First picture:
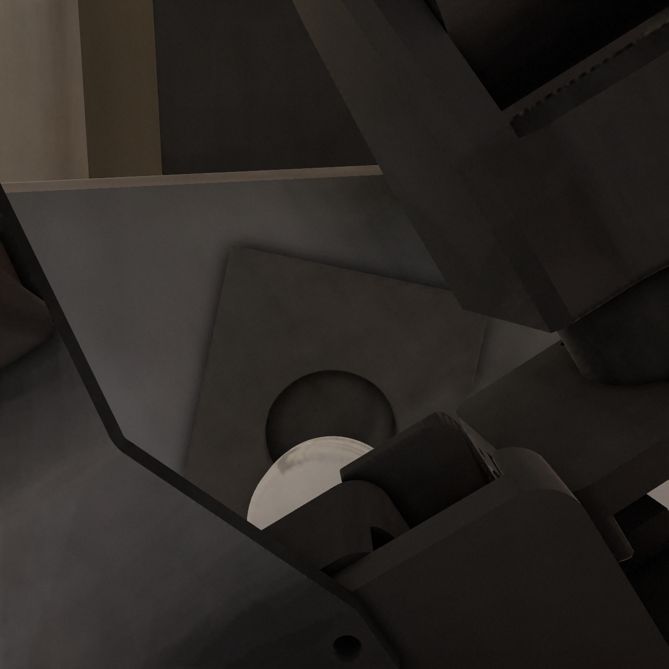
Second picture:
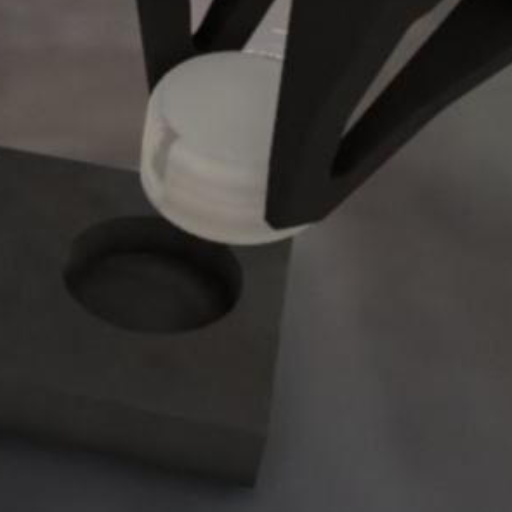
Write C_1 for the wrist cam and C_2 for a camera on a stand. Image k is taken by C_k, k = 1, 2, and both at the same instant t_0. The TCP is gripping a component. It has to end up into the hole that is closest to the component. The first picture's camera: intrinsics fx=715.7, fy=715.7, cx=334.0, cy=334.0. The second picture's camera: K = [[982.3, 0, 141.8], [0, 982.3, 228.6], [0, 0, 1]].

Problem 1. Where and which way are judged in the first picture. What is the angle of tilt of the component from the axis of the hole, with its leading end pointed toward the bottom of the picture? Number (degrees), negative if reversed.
3
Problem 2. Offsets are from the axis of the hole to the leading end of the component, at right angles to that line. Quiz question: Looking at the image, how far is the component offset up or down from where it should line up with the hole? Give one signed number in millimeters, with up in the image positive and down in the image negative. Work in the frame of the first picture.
-16 mm
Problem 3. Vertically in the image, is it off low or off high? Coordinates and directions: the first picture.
Low
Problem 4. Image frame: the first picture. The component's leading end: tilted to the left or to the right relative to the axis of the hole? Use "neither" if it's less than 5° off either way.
right
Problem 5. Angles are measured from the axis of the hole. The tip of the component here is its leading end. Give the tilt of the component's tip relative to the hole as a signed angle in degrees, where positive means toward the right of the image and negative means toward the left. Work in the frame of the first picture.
+9°
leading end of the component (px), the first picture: (334, 511)
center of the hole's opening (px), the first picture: (331, 438)
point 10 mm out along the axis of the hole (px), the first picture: (332, 443)
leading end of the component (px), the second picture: (235, 177)
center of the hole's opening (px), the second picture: (152, 270)
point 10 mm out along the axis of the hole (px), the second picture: (156, 236)
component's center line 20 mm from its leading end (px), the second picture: (245, 106)
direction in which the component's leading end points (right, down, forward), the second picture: [-0.04, 0.68, 0.73]
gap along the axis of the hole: 28 mm
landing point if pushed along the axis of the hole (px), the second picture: (218, 274)
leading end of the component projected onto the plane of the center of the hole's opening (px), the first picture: (331, 487)
